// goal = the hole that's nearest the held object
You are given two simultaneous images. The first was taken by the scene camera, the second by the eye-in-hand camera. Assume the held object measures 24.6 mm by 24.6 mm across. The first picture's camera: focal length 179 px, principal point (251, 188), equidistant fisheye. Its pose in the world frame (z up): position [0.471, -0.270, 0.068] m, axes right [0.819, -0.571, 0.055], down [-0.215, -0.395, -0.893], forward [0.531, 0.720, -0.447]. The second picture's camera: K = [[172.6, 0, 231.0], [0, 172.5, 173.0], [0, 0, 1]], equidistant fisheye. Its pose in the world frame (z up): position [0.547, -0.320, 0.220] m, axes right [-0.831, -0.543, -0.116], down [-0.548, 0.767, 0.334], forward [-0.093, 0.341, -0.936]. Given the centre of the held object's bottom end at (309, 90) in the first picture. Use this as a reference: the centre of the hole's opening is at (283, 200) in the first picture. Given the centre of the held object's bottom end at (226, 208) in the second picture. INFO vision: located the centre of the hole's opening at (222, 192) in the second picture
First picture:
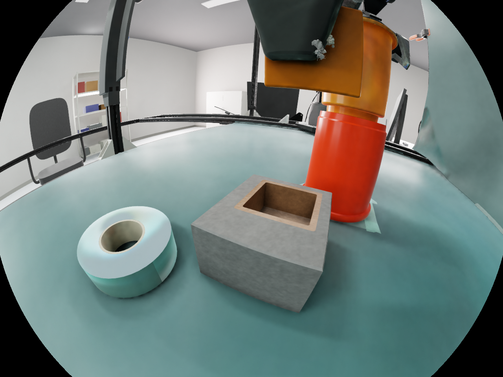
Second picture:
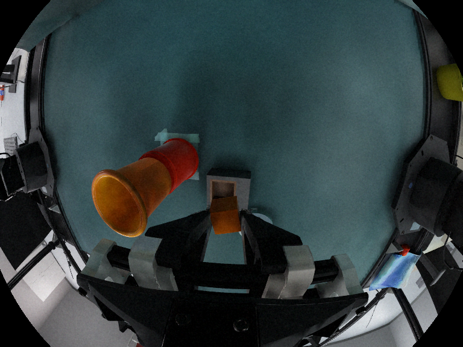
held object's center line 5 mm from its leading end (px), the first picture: (310, 74)
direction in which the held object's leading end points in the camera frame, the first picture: [0.00, 0.85, 0.53]
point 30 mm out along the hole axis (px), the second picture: (218, 204)
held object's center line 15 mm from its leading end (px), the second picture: (226, 216)
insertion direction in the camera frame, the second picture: [0.12, -0.33, 0.94]
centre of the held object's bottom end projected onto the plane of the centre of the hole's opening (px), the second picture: (231, 188)
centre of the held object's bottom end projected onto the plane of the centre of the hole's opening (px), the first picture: (290, 216)
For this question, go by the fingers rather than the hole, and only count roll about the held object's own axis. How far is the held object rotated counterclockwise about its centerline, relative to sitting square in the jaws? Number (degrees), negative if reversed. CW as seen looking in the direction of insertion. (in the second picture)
13
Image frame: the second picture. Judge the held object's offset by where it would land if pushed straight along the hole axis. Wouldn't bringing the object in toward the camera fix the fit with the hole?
No
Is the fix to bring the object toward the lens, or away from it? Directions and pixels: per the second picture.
Away from the lens, 8.3 mm.
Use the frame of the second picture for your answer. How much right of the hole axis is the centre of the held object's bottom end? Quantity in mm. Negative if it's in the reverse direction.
9.2
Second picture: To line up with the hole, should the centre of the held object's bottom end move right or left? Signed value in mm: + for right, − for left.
-9.2
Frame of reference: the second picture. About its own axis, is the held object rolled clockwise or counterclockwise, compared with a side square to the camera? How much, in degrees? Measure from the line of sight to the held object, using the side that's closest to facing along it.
14 degrees counterclockwise
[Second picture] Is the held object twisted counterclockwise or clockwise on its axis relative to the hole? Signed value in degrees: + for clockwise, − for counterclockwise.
-13
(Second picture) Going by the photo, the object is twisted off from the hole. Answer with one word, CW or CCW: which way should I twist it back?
CW
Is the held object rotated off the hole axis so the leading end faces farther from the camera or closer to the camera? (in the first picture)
farther
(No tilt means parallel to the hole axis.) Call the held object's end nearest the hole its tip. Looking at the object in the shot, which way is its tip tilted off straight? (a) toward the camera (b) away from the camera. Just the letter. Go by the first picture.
b
